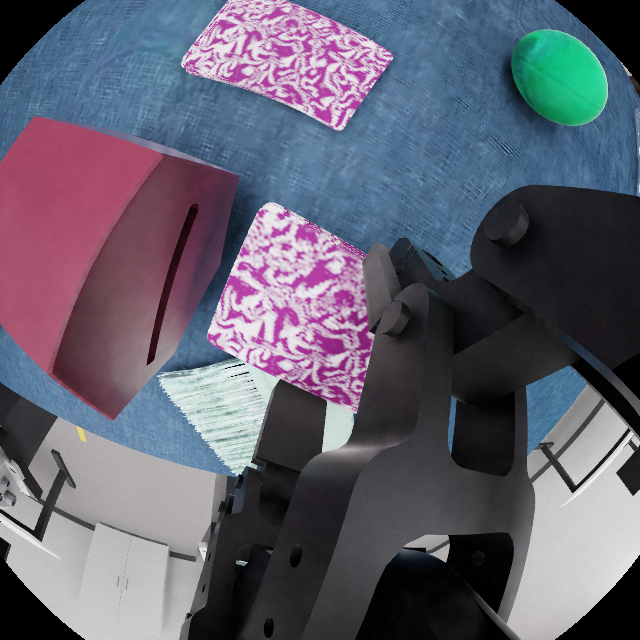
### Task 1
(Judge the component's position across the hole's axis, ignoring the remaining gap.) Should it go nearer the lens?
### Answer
Yes

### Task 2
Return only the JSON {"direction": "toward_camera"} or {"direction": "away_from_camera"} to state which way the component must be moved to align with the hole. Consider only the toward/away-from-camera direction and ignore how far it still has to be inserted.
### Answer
{"direction": "toward_camera"}

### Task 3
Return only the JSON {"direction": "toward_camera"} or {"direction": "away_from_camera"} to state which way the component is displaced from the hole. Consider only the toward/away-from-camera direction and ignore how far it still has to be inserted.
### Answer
{"direction": "away_from_camera"}

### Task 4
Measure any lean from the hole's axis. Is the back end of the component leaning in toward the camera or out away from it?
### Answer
away

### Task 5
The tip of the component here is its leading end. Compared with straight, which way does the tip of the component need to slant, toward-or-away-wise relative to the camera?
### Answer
Away from the camera

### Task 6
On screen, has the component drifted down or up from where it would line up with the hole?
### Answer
Up

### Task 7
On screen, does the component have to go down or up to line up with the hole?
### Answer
Down
